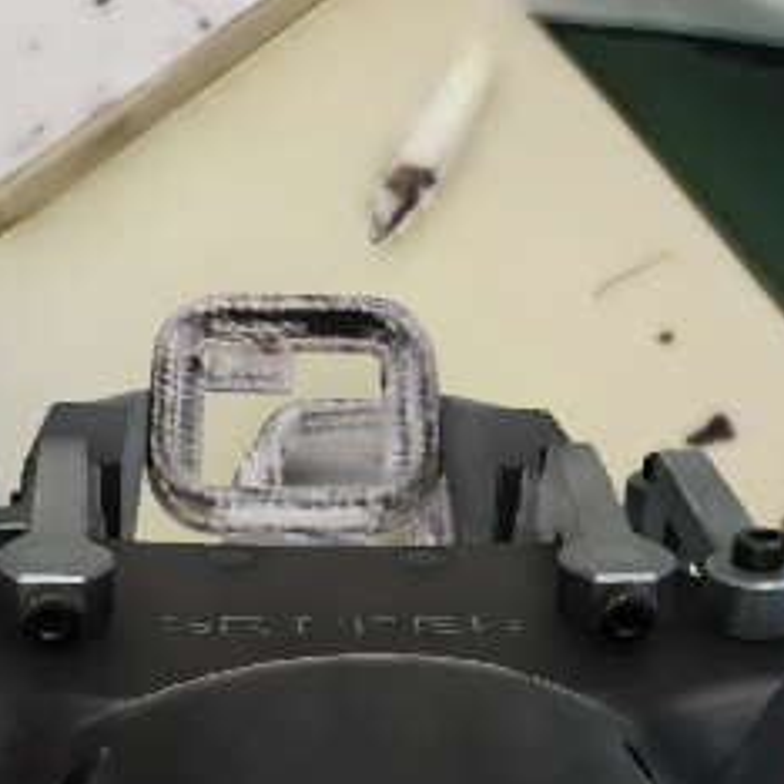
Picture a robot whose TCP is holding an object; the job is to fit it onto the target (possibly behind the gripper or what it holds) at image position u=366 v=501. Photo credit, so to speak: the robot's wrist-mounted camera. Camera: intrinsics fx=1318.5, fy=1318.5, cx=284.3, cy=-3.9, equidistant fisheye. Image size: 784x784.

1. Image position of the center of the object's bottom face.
[293, 426]
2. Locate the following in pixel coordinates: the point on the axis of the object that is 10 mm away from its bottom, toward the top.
[295, 400]
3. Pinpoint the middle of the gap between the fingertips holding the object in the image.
[293, 408]
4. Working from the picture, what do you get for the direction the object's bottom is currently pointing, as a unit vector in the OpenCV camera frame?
[-0.04, 0.71, 0.70]
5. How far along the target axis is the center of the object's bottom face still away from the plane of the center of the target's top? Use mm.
26.6 mm
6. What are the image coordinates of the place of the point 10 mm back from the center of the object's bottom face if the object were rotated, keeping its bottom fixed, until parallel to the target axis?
[297, 396]
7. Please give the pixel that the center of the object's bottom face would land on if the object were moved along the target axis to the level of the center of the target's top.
[282, 495]
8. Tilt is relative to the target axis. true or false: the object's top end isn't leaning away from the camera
true
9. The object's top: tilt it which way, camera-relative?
Away from the camera.
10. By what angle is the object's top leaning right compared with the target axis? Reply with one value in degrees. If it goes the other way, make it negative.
-1
